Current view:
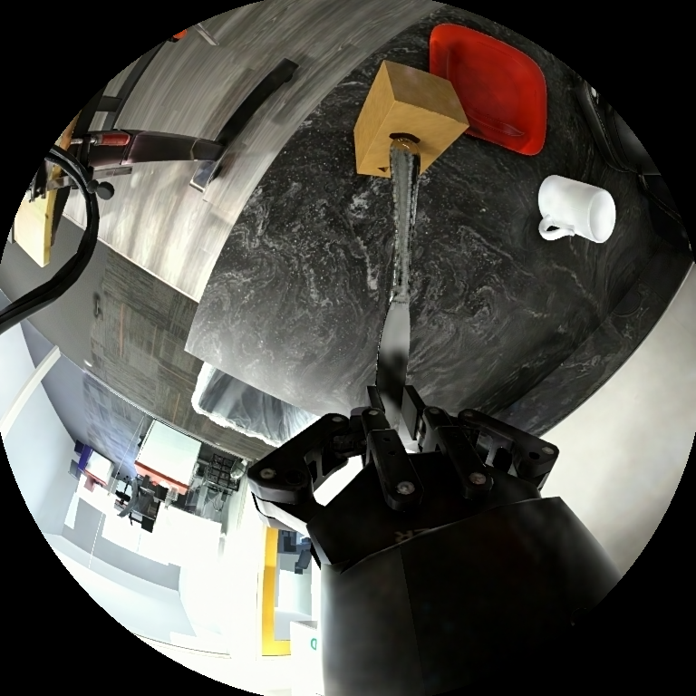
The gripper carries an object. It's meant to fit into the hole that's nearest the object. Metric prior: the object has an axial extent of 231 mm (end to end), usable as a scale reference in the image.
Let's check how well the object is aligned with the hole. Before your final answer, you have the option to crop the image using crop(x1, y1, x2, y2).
crop(340, 120, 480, 260)
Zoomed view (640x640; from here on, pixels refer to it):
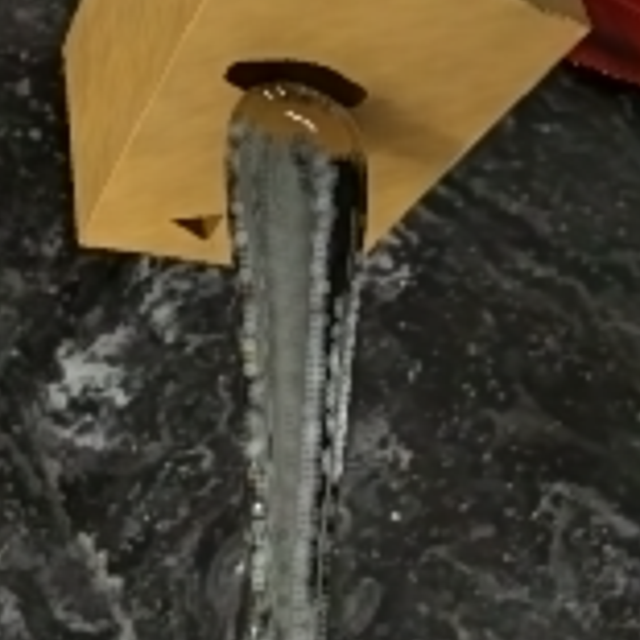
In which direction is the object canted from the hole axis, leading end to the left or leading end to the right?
right
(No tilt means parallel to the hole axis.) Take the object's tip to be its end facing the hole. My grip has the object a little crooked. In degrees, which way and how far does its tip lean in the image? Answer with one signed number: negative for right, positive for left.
-7°
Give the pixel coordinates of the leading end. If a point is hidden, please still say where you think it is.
(296, 88)
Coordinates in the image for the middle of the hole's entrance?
(296, 84)
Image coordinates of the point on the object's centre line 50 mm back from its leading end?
(296, 363)
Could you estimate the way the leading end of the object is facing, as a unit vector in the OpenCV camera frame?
[0.06, -0.97, -0.22]
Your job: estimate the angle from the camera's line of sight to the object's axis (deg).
54°
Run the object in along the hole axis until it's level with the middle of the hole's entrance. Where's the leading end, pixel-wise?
(295, 84)
